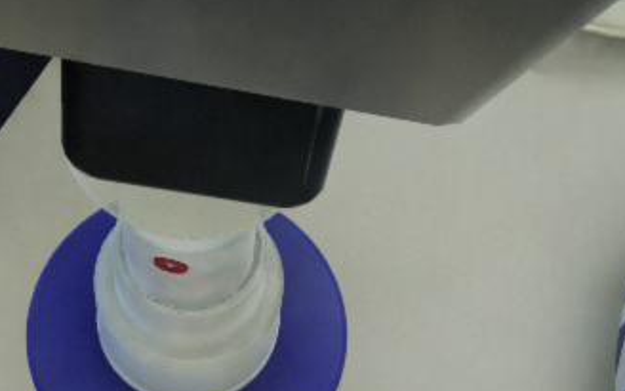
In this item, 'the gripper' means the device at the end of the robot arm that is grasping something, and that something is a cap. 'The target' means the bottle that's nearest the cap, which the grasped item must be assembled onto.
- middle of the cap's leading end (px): [186, 139]
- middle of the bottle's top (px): [188, 187]
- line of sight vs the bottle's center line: 25°
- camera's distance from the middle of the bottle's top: 15.5 cm
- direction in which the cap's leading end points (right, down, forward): [-0.22, 0.51, 0.83]
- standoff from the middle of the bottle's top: 24.7 mm
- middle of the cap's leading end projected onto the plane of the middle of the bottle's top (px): [187, 234]
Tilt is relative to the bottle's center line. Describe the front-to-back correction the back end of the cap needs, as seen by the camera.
Leaning toward the camera
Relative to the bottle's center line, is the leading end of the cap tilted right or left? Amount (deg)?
left, 6°
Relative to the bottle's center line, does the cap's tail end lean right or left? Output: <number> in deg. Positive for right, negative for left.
6
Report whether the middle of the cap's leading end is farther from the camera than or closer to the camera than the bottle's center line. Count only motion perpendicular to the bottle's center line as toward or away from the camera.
closer
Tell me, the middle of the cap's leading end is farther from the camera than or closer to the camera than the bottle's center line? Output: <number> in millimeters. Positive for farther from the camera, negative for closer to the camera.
-6.3
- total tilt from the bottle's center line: 12°
